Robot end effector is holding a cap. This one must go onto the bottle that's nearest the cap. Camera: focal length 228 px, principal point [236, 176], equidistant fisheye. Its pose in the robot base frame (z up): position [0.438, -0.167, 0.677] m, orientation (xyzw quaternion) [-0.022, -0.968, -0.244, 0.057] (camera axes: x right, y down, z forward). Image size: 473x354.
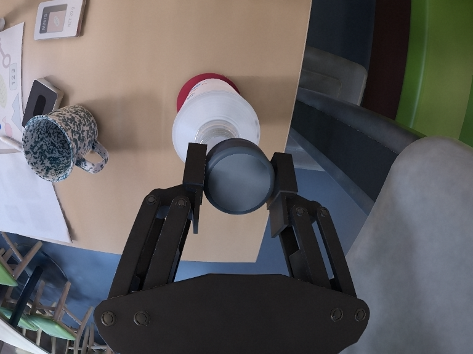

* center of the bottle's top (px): [219, 154]
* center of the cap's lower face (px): [235, 169]
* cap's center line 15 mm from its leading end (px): [238, 181]
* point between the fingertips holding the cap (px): [237, 162]
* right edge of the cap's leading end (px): [267, 163]
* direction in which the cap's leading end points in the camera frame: [-0.10, -0.36, 0.93]
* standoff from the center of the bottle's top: 28.9 mm
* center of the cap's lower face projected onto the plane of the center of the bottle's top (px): [229, 147]
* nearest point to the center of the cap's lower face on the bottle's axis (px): [222, 177]

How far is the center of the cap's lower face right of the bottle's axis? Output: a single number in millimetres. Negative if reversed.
+6.7

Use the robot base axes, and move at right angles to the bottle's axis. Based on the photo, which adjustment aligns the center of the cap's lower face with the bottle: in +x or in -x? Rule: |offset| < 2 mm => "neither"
+x

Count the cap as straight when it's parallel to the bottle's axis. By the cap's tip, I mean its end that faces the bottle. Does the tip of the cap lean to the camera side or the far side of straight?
It leans to the far side, by 7.4°.

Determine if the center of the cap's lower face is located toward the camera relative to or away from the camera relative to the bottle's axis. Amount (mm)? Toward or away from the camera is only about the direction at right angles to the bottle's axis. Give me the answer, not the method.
toward, 3.0 mm

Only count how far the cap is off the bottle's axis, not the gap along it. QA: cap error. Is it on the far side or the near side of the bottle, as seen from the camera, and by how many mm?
Near side, 3.0 mm

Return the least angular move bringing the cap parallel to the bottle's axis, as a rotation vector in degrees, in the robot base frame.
[-7, -1, 0]

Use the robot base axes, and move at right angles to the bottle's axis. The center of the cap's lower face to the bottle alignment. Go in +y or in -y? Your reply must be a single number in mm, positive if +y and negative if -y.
+3.9

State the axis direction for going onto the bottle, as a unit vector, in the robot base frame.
[0.00, 0.00, -1.00]
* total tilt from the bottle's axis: 7.4°
